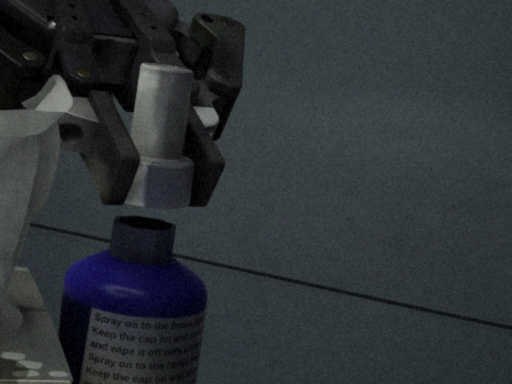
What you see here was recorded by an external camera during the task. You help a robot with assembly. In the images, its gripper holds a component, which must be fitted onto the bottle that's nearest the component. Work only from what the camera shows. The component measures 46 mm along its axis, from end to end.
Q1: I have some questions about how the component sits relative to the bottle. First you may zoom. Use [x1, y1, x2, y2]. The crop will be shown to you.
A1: [10, 60, 250, 300]
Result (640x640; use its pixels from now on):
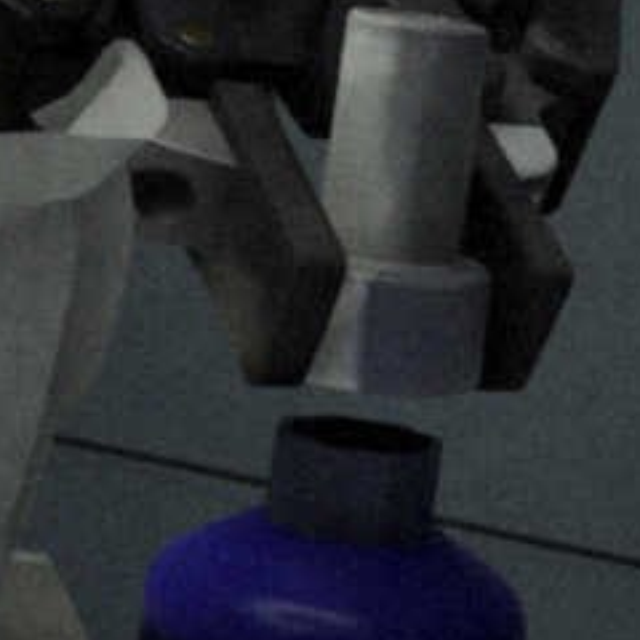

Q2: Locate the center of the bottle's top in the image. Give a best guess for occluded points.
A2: (361, 435)

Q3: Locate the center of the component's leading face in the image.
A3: (370, 369)

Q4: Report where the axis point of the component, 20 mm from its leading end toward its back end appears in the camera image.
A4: (391, 220)

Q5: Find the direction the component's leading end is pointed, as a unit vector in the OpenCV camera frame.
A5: [-0.16, 0.97, 0.20]

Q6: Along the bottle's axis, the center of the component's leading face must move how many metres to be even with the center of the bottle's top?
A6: 0.0088 m

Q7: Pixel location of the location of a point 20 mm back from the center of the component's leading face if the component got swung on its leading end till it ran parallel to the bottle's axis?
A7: (391, 219)

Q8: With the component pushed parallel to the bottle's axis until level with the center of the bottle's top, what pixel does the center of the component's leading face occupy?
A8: (361, 434)

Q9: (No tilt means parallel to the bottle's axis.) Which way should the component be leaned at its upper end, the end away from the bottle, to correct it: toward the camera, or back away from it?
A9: Back away from it

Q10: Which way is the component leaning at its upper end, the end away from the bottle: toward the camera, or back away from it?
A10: Toward the camera
